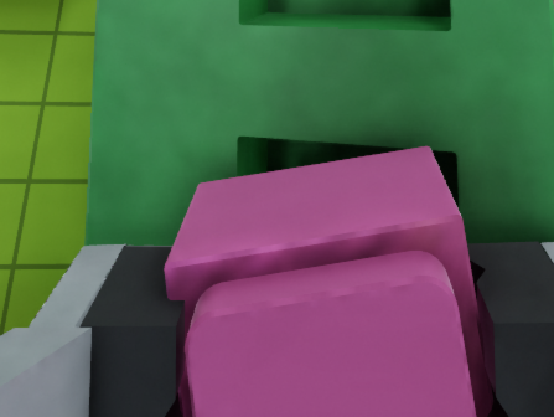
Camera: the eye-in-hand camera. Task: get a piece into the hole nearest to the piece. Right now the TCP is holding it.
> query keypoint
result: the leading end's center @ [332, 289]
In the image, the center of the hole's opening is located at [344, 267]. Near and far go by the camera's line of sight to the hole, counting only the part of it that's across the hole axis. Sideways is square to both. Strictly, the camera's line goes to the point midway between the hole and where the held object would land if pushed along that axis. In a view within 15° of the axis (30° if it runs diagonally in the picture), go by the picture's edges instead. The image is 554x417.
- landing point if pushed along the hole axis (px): [341, 266]

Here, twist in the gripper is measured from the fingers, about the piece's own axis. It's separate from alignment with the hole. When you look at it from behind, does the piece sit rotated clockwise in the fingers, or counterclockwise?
counterclockwise
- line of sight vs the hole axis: 28°
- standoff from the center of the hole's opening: 6 mm
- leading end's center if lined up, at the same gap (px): [335, 291]

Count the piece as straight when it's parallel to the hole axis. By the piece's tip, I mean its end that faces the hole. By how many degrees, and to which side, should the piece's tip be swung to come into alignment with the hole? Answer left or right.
14 degrees, right

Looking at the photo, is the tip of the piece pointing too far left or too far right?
It's pointing too far left.
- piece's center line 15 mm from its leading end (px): [335, 376]
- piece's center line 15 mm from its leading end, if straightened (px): [302, 367]

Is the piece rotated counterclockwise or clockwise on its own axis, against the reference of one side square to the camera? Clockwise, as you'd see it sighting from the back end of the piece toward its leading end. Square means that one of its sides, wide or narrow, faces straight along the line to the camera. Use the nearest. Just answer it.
counterclockwise

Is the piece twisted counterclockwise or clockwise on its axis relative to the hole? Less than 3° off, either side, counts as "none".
counterclockwise

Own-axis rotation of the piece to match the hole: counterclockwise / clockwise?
clockwise

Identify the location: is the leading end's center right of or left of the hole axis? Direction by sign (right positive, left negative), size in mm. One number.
0

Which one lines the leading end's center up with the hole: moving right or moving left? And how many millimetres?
0 mm
